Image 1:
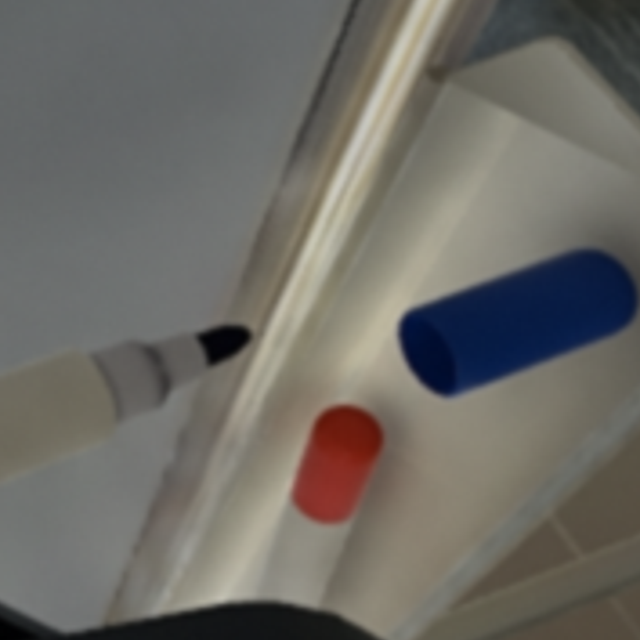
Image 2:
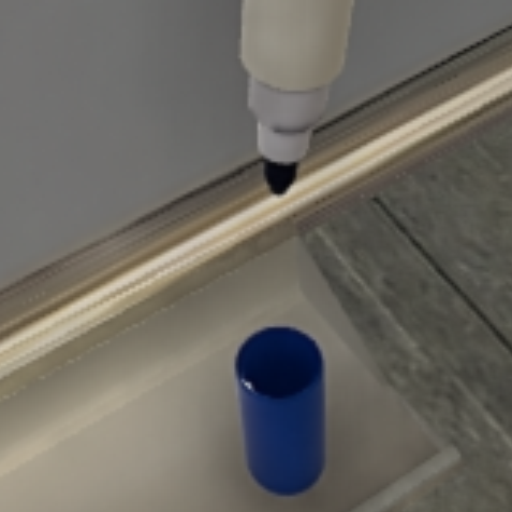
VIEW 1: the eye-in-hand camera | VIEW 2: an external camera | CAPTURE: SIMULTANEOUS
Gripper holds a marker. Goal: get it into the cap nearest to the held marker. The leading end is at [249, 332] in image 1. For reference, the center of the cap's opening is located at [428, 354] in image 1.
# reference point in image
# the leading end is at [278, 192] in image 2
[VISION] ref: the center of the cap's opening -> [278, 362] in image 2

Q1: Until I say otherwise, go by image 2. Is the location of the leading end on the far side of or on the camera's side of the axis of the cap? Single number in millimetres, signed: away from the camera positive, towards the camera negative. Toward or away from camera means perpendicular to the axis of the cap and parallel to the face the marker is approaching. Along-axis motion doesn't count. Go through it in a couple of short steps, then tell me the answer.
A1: Image 2: leading end at [278, 192], cap at [278, 362]
Image 1: leading end at [249, 332], cap at [428, 354]
Let g be the gap along the axis, d the offset away from image 2's camera, and s the offset to the right in image 2
s ≈ 0.9 mm
In image 2 it looks 18.6 mm out along the axis: 0.54 g + 0.84 d = 18.6
In image 1 it looks 14.9 mm out along the axis: 0.88 g - 0.12 d - 0.46 s = 14.9
Solving: g = 18.8 mm, d = 10.1 mm
So: 10.1

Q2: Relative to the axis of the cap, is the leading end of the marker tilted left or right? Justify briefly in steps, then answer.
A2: Leading end at [278, 192]
20 mm back along its center line: [291, 59]
If it were straight, that would be at [272, 64]
The difference has a component of 19.7 px right
At about 9.64 px/mm, that's 19.7 / 9.64 = 2.0 mm
Its back end leans asin(2.0 / 20) = 6° that way, so its leading end points left
So: Left

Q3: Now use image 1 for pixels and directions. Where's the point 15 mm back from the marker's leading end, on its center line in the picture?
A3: [131, 377]

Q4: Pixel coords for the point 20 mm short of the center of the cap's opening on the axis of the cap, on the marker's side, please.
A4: [268, 419]

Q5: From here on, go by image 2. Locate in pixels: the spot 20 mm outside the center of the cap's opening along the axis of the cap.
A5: [273, 256]

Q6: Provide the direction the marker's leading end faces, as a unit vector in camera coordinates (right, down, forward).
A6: [-0.03, 0.78, 0.63]

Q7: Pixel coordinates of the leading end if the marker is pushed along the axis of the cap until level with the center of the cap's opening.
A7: [282, 292]

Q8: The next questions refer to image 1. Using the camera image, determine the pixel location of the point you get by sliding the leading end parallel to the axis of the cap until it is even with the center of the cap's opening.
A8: [400, 271]
